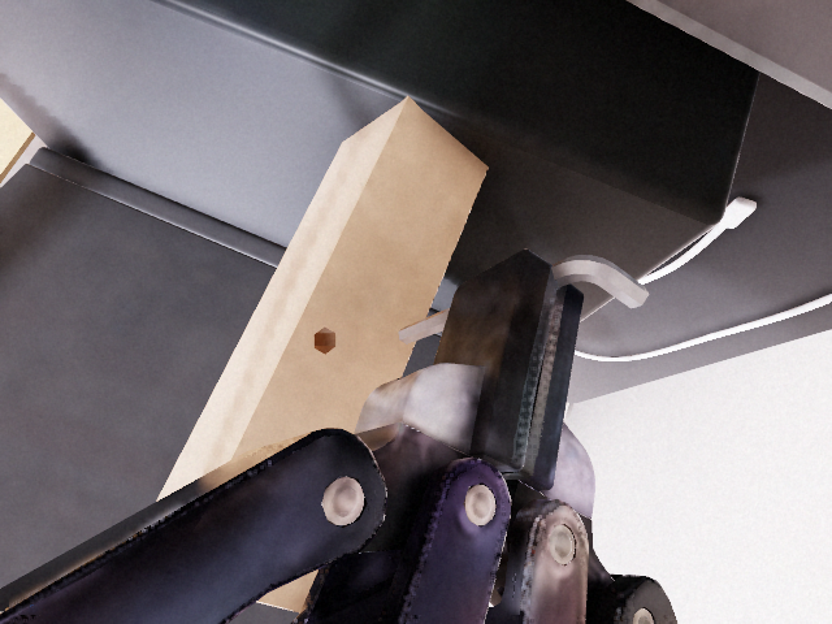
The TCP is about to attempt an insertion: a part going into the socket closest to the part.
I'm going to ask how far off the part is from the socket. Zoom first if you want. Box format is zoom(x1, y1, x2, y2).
zoom(270, 230, 470, 430)
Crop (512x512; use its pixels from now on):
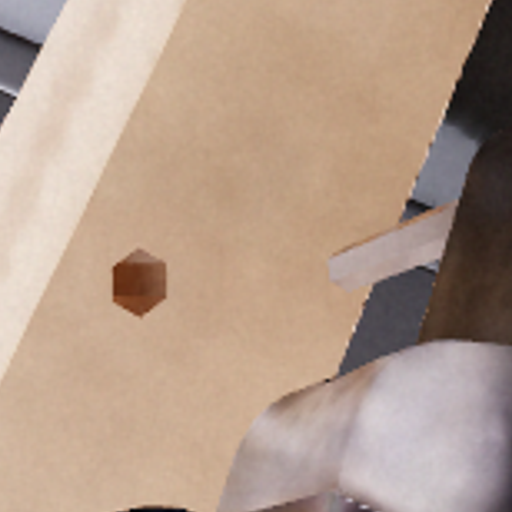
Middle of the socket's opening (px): (139, 282)
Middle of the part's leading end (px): (345, 269)
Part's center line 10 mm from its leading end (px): (399, 248)
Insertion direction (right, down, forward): [-0.55, 0.04, 0.84]
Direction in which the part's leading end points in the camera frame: [-0.52, 0.23, 0.82]
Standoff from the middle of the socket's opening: 30 mm
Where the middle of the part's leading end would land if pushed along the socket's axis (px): (210, 271)
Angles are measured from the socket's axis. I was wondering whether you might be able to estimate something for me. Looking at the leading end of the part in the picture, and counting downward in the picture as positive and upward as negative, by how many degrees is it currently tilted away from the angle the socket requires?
+11.0°
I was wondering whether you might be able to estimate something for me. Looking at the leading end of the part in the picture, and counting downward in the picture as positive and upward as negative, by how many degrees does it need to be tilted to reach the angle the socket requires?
-11.0°
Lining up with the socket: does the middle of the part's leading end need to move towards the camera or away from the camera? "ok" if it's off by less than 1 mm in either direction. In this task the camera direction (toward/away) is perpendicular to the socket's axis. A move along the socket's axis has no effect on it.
Towards
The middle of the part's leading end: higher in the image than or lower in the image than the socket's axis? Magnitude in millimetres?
Higher, 1 mm
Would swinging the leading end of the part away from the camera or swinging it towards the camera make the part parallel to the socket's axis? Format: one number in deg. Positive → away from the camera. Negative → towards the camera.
-1.3
